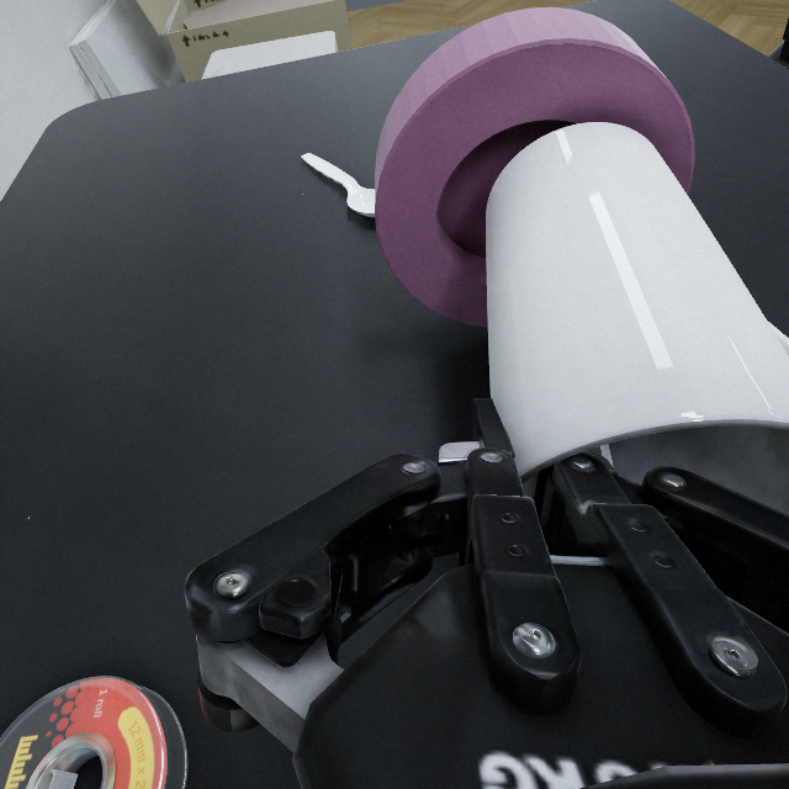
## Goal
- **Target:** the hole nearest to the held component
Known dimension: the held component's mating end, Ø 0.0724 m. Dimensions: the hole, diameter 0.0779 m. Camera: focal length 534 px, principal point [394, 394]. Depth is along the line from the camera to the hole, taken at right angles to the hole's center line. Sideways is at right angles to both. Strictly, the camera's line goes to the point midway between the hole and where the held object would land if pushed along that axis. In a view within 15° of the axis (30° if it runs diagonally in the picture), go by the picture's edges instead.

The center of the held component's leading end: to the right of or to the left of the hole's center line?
right

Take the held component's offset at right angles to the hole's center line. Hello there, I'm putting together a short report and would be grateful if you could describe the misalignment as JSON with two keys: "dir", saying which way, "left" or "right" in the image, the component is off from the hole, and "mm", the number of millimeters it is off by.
{"dir": "right", "mm": 16.8}

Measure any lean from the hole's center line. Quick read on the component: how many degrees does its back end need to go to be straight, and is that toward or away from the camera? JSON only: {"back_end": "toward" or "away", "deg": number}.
{"back_end": "toward", "deg": 4}

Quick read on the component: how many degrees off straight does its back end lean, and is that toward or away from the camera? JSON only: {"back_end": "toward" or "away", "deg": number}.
{"back_end": "away", "deg": 4}

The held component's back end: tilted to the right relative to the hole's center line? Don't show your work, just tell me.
no

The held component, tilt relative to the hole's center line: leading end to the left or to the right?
right

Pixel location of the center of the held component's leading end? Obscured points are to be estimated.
[571, 203]

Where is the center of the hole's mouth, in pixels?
[528, 215]

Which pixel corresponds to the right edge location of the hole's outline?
[624, 171]

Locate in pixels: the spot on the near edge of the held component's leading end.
[546, 131]

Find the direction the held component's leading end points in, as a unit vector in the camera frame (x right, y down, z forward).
[0.00, -0.83, 0.56]

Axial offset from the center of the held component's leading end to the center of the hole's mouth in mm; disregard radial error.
3.2 mm

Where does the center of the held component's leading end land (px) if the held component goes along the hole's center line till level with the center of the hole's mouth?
[569, 199]

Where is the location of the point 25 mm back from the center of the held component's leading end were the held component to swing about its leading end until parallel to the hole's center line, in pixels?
[586, 239]
